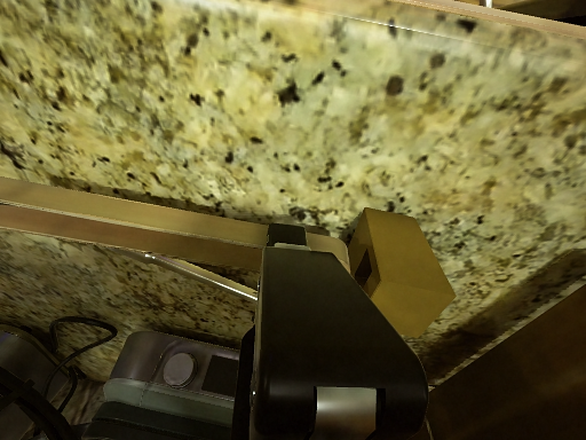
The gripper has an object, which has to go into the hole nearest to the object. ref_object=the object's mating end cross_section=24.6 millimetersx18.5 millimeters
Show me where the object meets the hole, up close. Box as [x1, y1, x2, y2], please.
[230, 160, 420, 350]
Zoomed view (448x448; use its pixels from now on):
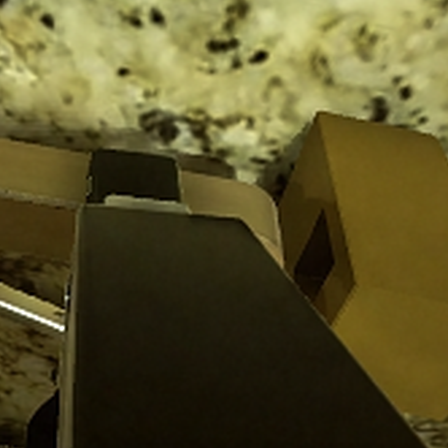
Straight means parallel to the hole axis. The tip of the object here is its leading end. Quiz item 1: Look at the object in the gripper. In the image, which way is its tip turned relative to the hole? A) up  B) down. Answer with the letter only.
A
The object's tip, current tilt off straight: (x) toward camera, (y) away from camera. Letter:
y
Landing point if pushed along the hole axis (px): (310, 253)
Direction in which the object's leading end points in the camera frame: [0.98, 0.18, 0.04]
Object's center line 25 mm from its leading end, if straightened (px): (185, 226)
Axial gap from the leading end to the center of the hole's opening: 8.7 mm
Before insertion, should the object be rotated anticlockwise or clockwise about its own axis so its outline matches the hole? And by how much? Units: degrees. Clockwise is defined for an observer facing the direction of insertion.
3 degrees anticlockwise
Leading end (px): (277, 246)
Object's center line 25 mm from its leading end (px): (185, 229)
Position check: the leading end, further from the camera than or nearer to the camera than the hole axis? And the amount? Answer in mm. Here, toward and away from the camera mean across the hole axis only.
2.9 mm further
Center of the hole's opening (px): (311, 268)
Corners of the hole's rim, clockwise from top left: (323, 206), (334, 262), (298, 330), (292, 272)
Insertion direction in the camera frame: [0.98, 0.21, -0.01]
